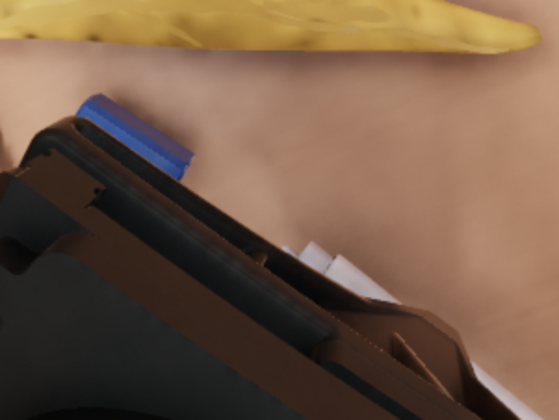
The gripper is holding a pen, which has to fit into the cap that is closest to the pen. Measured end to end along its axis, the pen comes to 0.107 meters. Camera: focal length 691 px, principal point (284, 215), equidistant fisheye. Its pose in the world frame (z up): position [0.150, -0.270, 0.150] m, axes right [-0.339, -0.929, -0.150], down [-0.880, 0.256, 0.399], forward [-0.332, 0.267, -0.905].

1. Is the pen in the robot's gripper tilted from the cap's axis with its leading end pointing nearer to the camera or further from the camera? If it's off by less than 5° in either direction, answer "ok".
further

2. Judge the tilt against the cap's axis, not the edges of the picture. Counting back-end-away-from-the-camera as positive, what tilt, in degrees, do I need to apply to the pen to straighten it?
8 degrees

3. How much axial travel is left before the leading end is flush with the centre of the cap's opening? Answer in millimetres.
31.9 mm

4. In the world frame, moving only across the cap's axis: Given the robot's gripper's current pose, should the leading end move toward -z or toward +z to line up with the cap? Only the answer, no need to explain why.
-z

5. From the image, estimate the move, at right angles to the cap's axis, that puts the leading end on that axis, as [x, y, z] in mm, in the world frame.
[-1.0, 1.3, -2.8]

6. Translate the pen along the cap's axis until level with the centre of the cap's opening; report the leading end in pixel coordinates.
(177, 180)

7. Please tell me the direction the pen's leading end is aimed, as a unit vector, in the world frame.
[0.80, 0.57, -0.17]

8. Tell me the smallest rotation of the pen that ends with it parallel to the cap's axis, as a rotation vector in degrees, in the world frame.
[6, -8, 1]

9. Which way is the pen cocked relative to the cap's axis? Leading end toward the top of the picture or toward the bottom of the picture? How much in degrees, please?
up, 6°

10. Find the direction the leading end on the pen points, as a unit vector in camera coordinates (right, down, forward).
[-0.78, -0.63, 0.04]

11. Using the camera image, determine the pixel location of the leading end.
(279, 248)

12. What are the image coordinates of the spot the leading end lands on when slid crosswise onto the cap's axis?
(277, 248)

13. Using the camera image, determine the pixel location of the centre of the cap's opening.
(177, 181)
